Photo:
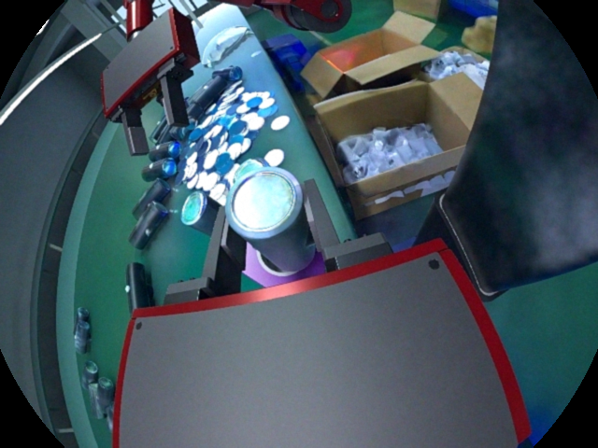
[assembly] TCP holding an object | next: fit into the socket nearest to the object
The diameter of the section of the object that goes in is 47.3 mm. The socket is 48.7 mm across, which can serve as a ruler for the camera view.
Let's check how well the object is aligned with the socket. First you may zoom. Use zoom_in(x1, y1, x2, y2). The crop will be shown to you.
zoom_in(240, 190, 370, 320)
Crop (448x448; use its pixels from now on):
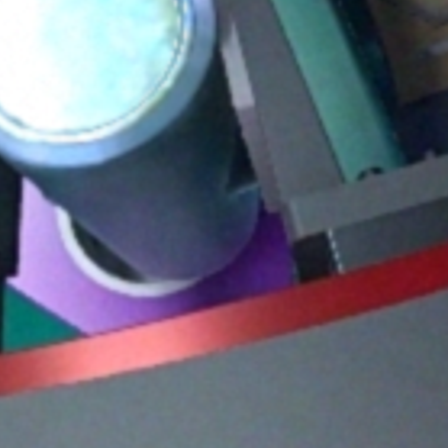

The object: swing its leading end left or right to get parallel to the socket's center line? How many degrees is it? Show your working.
Leading end at (179, 203)
50 mm back along its center line: (146, 148)
If it were straight, that would be at (160, 170)
The difference has a component of 15.2 px left
At about 4.23 px/mm, that's 15.2 / 4.23 = 3.6 mm
Its rear end leans asin(3.6 / 50) = 4° that way, so its leading end points right
So: 4° left

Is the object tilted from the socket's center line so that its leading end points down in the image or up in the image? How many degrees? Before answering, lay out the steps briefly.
Leading end at (179, 203)
50 mm back along its center line: (146, 148)
If it were straight, that would be at (160, 170)
The difference has a component of 22.6 px up in the image
At about 4.17 px/mm, that's 22.6 / 4.17 = 5.4 mm
Its rear end leans asin(5.4 / 50) = 6° that way, so its leading end points down in the image
So: 6° down
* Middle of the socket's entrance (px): (146, 203)
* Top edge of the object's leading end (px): (181, 128)
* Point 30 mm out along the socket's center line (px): (131, 186)
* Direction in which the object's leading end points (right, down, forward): [0.13, 0.36, 0.92]

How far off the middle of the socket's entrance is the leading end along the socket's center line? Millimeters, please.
Hard to tell from nearly end-on: roughly 0 to 15 mm. A look from the side would help.
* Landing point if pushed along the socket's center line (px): (181, 205)
